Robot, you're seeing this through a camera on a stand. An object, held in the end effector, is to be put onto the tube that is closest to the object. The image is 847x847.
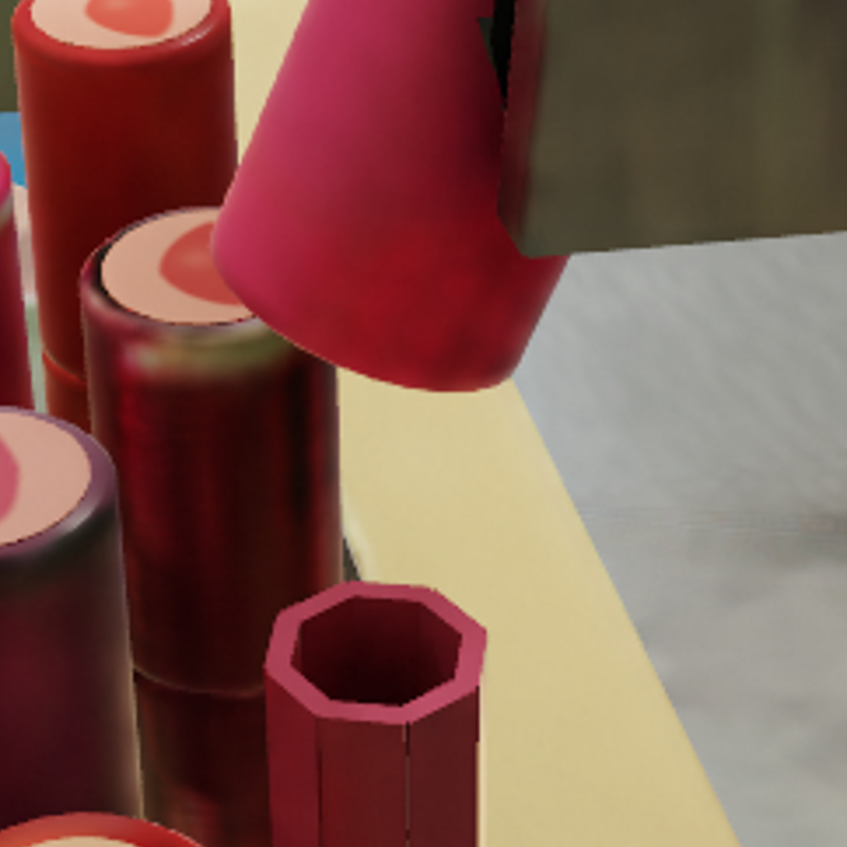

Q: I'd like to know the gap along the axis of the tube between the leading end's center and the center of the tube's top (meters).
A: 0.025
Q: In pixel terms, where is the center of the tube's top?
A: (375, 648)
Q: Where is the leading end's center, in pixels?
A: (362, 303)
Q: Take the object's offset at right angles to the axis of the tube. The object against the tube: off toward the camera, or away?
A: toward the camera
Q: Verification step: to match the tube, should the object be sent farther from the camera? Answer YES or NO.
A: YES
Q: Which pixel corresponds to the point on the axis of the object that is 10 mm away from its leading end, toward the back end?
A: (437, 135)
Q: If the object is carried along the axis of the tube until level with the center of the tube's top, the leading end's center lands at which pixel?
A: (370, 679)
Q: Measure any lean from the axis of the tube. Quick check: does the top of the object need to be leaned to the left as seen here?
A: Yes.
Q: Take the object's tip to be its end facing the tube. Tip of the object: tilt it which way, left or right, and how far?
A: 23.0° to the right
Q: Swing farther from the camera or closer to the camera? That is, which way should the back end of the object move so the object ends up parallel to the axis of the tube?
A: closer
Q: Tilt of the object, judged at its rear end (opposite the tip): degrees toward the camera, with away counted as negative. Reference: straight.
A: -7.1°
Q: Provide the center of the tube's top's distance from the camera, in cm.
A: 16.8 cm
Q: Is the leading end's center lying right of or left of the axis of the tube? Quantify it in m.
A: 0.000 m
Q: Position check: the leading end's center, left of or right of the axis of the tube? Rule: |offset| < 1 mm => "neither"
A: neither
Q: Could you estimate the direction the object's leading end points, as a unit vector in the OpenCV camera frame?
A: [-0.34, 0.83, 0.45]
